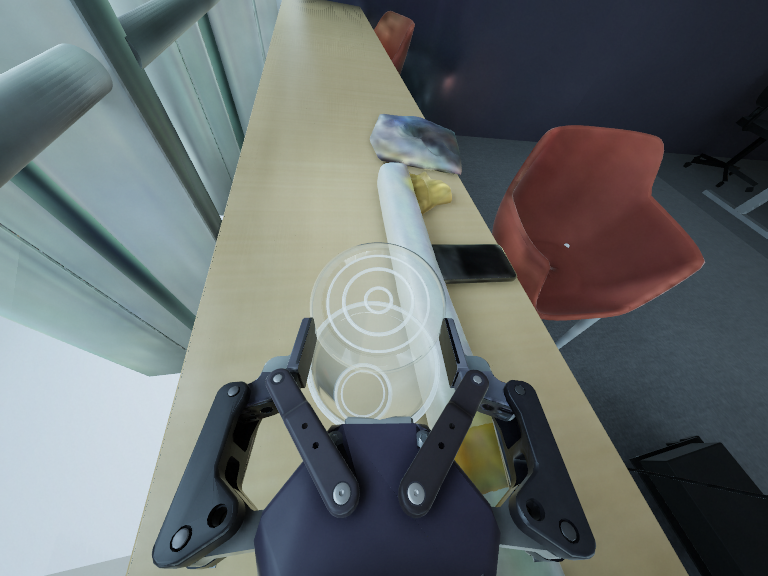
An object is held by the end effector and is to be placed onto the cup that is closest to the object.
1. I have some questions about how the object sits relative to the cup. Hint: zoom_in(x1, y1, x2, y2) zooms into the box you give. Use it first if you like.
zoom_in(190, 160, 500, 470)
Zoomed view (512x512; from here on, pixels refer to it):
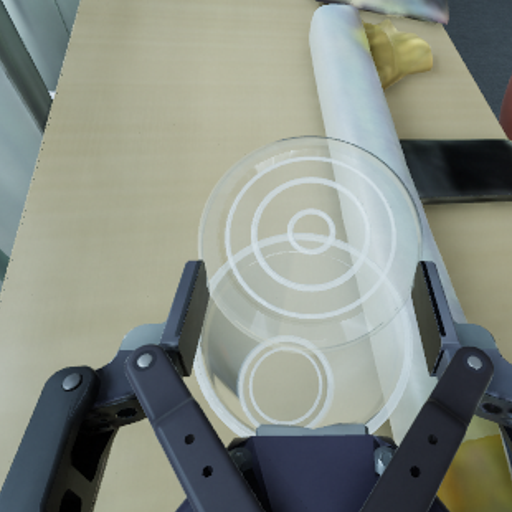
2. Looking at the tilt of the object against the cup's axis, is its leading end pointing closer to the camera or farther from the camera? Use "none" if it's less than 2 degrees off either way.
farther
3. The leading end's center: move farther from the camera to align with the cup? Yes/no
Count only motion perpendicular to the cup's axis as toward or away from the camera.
no
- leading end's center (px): [311, 237]
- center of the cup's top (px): [306, 326]
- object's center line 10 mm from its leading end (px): [311, 229]
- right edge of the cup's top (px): [413, 358]
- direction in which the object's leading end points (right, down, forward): [-0.03, 0.37, 0.93]
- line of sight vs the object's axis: 18 degrees
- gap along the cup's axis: 1.48 cm
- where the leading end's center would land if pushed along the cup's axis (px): [307, 253]
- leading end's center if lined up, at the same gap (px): [311, 314]
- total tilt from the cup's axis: 14 degrees
